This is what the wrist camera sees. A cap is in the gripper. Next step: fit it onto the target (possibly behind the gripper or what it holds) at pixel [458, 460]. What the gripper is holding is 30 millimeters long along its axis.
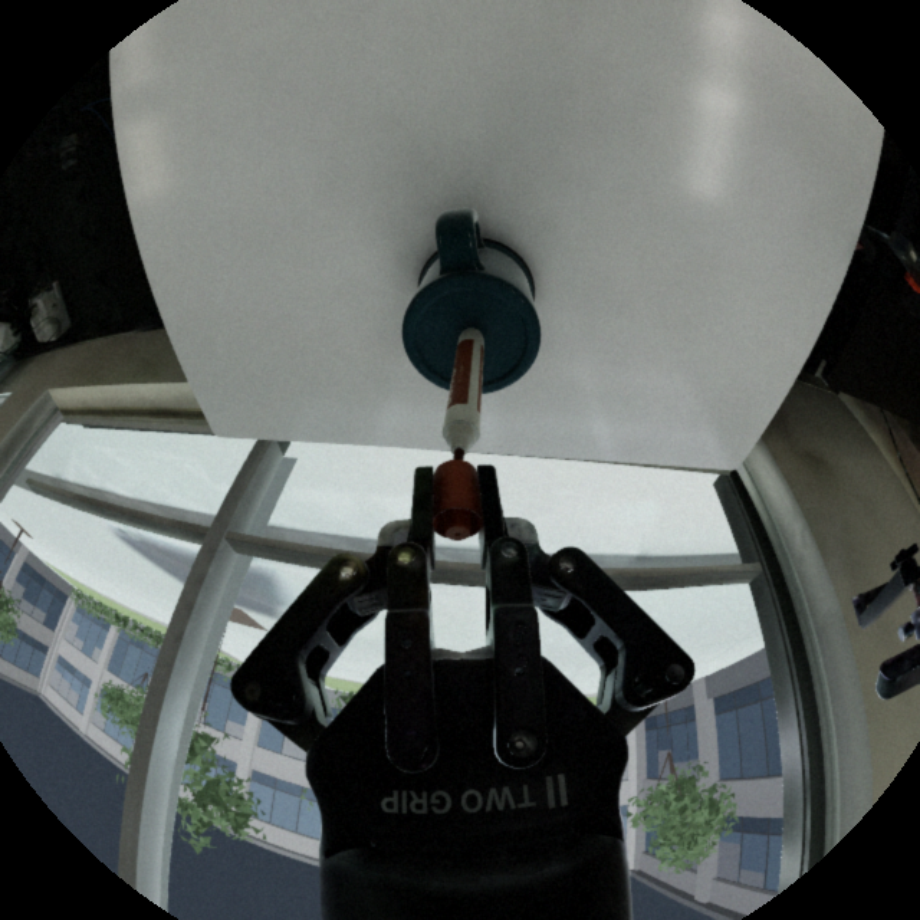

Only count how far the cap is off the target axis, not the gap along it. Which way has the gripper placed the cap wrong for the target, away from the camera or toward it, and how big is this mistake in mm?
Toward the camera, 2 mm.
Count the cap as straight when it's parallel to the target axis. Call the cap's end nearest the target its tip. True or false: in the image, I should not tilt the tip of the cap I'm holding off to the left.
True
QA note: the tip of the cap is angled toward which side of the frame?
Left
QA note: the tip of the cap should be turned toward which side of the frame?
Right
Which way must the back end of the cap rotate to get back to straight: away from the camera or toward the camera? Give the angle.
Away from the camera, 5.3°
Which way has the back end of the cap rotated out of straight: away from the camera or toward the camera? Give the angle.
Toward the camera, 5.3°
